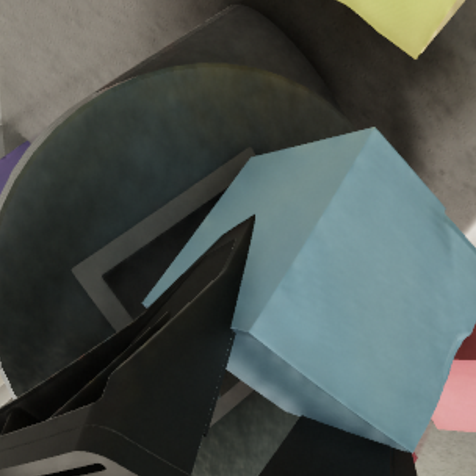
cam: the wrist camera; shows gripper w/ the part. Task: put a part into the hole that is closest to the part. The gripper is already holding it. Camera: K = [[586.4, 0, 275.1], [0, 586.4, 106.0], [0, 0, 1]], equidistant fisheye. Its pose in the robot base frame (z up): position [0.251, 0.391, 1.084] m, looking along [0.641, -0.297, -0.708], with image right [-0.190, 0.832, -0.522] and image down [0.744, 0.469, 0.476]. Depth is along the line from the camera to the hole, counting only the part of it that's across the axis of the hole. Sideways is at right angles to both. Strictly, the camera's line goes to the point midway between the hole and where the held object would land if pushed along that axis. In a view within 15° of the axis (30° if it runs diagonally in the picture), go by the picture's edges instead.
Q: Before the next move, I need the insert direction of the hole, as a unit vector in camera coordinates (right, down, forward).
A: [-0.46, 0.04, 0.89]
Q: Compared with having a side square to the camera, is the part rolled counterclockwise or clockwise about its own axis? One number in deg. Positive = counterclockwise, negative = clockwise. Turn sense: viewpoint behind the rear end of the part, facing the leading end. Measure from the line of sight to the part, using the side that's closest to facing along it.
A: -30.9
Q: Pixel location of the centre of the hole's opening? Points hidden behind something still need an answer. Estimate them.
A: (223, 296)
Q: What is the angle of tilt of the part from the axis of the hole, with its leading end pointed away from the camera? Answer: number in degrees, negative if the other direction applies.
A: -0.4
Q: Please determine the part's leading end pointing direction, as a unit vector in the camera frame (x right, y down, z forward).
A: [-0.56, 0.20, 0.80]
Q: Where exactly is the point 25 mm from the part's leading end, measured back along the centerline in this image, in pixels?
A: (313, 291)
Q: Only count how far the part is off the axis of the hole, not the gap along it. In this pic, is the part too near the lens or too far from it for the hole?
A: Too far
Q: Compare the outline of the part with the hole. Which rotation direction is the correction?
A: Clockwise
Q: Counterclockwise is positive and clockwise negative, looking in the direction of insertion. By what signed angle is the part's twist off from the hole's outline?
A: +14.0°
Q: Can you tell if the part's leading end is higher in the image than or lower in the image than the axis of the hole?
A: Higher
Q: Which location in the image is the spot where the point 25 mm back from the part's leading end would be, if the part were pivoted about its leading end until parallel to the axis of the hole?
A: (305, 307)
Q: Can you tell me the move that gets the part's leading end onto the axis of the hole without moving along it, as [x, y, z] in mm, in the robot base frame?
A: [4.0, -1.3, 9.6]
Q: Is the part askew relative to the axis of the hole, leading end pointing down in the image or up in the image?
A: Down
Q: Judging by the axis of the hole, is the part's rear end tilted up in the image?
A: Yes
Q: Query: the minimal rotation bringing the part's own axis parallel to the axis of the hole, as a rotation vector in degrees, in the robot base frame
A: [6, 9, -4]
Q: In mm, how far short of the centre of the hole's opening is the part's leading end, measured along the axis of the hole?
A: 18.2 mm
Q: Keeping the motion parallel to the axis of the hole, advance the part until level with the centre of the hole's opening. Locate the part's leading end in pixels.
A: (243, 275)
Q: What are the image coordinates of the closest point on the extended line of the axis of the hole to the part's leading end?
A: (245, 310)
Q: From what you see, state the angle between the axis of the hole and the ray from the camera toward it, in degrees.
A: 27.3
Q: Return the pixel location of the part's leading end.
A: (266, 287)
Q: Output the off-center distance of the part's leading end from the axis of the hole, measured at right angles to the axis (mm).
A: 10.5
